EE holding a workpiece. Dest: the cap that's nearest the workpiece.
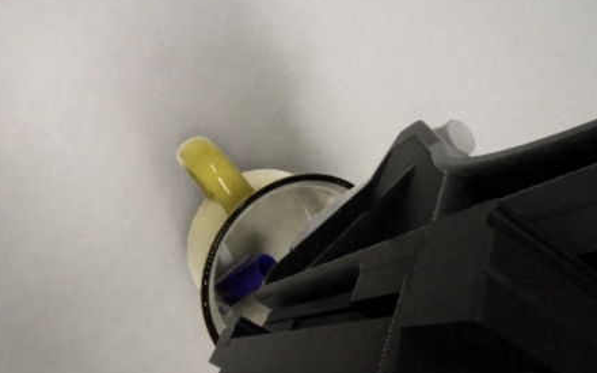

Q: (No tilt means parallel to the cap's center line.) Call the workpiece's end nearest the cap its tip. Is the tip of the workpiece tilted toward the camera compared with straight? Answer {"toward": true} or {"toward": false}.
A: {"toward": false}

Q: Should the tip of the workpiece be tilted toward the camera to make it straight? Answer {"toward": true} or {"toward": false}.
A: {"toward": true}

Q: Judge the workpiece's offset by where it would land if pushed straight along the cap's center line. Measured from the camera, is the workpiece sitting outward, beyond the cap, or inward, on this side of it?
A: Inward

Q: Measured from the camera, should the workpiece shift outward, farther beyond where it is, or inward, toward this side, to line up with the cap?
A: Outward
